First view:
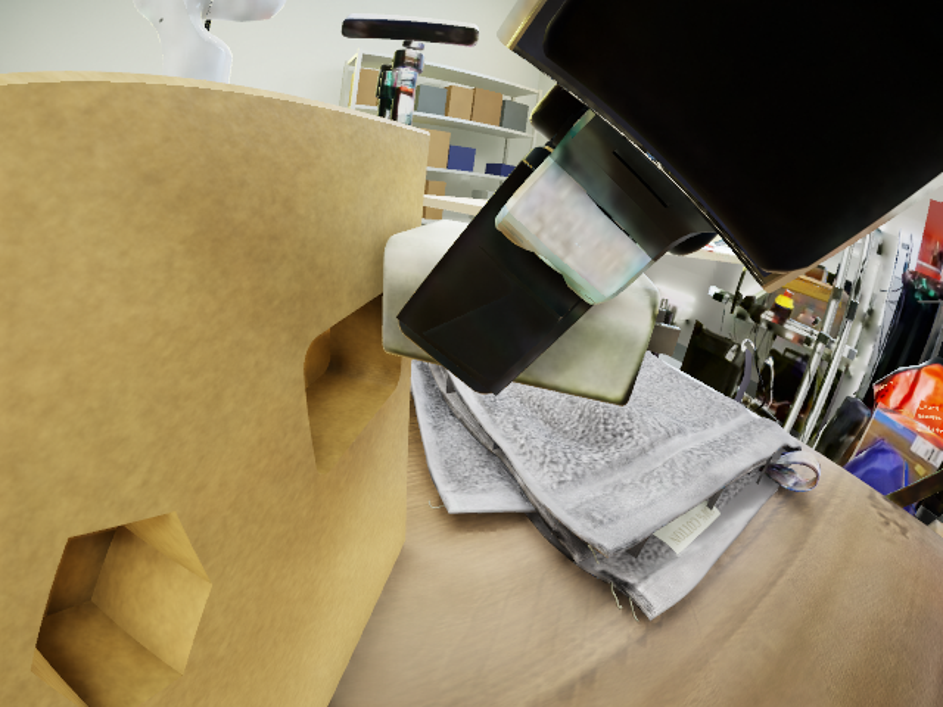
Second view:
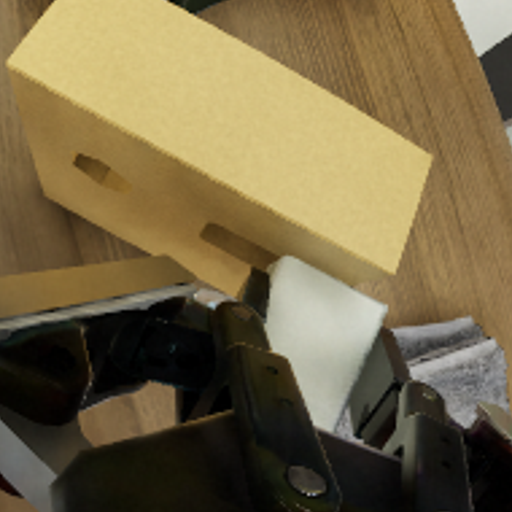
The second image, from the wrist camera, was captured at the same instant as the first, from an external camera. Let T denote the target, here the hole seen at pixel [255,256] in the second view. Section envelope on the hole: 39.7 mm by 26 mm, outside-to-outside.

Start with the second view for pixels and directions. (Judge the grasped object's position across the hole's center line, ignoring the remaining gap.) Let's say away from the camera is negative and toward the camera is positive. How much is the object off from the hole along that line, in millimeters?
+5.5 mm

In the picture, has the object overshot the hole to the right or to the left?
It has overshot to the right.

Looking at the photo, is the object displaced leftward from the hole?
No
